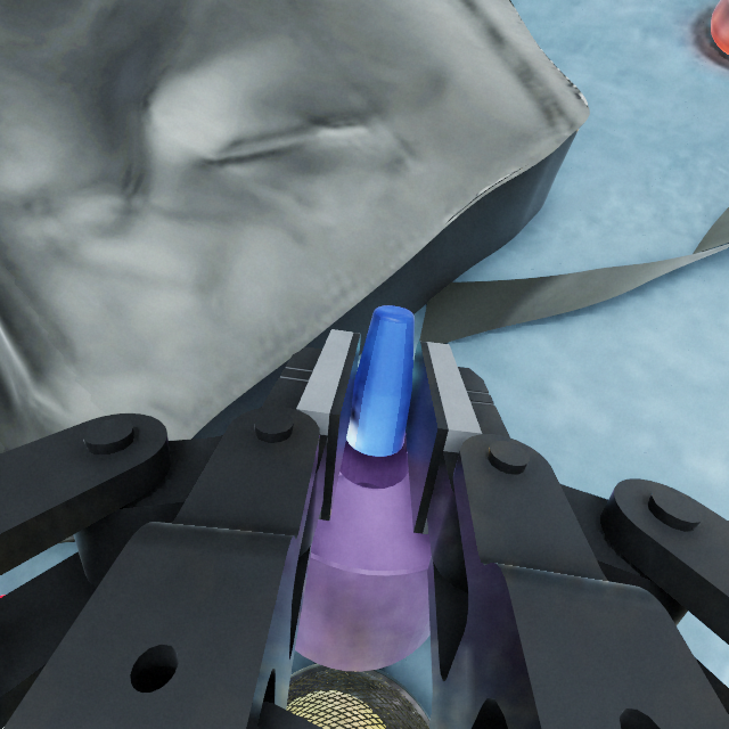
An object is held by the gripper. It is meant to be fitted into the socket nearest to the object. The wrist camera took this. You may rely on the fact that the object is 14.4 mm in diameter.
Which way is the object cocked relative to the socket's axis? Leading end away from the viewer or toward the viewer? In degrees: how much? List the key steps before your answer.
Leading end at (374, 439)
30 mm back along its center line: (392, 326)
If it were straight, that would be at (393, 334)
The difference has a component of 9.5 px away from the viewer
At about 2.16 px/mm, that's 9.5 / 2.16 = 4.4 mm
Its tail end leans asin(4.4 / 30) = 8° that way, so its leading end points toward the viewer
Answer: Toward, 8 degrees
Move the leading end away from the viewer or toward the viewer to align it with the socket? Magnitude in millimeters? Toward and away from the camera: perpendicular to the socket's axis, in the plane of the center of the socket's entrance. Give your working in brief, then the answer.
Leading end at (374, 439), socket at (372, 458)
Gap along the axis ≈ 4.0 mm
Pushed straight in, it lands at (372, 450)
Its miss has a component of 7.6 px away from the viewer
Scale that way ≈ 2.88 px/mm
Offset = 7.6 / 2.88 = 2.6 mm
Answer: Toward, 2.6 mm
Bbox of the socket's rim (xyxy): [334, 432, 409, 489]
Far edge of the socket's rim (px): (376, 433)
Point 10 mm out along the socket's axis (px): (377, 428)
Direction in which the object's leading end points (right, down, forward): [-0.12, 0.90, 0.41]
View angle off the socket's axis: 44 degrees
